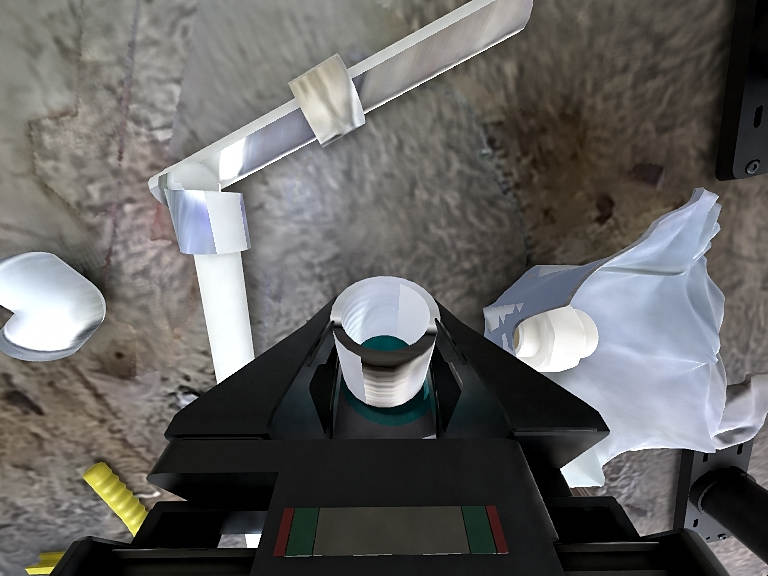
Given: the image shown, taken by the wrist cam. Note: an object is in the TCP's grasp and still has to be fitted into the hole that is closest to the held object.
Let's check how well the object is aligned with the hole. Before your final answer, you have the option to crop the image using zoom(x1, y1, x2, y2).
zoom(270, 240, 470, 440)
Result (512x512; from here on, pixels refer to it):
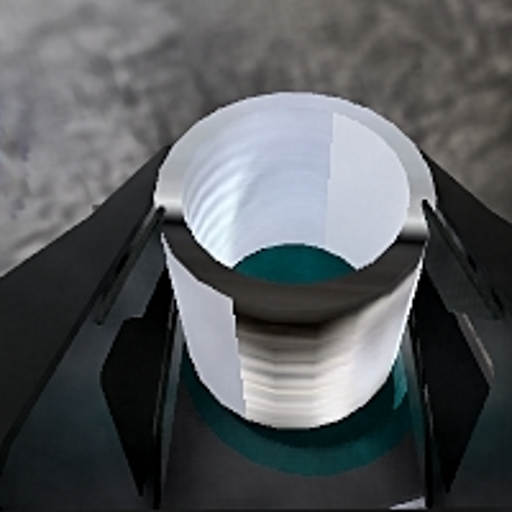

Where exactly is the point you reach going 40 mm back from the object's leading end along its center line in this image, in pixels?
[295, 191]

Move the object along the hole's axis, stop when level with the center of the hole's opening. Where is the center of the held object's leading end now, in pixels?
[291, 331]

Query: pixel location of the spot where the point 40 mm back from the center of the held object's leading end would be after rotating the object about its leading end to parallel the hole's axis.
[308, 194]

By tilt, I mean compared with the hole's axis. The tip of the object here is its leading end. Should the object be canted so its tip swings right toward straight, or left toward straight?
Left

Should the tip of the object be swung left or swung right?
It should be swung left.

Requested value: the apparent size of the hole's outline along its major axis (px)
219 px

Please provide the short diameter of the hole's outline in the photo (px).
204 px

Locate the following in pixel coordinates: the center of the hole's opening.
[308, 332]

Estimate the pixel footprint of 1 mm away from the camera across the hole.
4.4
